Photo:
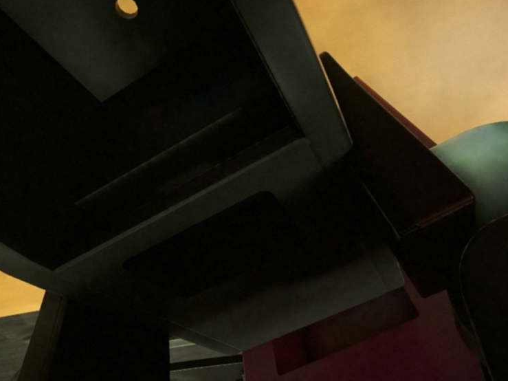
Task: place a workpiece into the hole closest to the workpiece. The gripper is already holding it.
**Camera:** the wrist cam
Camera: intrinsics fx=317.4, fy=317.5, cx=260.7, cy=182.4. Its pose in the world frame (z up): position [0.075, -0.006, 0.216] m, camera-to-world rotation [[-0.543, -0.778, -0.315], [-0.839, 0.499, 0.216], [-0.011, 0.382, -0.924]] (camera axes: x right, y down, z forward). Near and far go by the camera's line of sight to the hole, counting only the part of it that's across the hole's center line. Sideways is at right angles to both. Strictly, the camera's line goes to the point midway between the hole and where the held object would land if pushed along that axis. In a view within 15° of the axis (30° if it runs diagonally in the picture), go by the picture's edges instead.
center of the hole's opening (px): [321, 281]
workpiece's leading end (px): [287, 243]
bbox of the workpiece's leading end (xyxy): [211, 154, 407, 358]
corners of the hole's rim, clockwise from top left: [257, 258], [356, 206], [420, 315], [278, 376]
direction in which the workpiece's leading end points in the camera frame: [0.45, 0.56, 0.70]
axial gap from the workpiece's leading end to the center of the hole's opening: 31.4 mm
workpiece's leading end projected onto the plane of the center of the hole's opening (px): [331, 292]
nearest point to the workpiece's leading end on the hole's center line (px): [277, 232]
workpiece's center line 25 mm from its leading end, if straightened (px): [236, 186]
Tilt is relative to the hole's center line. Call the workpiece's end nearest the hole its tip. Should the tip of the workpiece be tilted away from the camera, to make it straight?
No
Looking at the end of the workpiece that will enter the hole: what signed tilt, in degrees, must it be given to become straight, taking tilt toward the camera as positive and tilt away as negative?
9°
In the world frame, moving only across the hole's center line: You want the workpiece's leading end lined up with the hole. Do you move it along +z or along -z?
-z
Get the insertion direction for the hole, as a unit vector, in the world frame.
[-0.96, 0.00, -0.29]
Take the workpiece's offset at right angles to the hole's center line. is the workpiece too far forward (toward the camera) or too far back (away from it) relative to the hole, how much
too far forward, 5.8 mm
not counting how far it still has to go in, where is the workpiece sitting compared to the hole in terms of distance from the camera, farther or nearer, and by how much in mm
nearer, 5.8 mm
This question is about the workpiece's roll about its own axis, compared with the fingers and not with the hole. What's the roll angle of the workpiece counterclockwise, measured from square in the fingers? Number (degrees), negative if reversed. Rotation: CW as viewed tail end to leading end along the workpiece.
-1
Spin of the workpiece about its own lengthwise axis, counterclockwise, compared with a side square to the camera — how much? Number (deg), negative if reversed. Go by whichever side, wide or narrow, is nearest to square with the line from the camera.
-21
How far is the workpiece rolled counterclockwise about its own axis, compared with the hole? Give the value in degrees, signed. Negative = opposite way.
-1
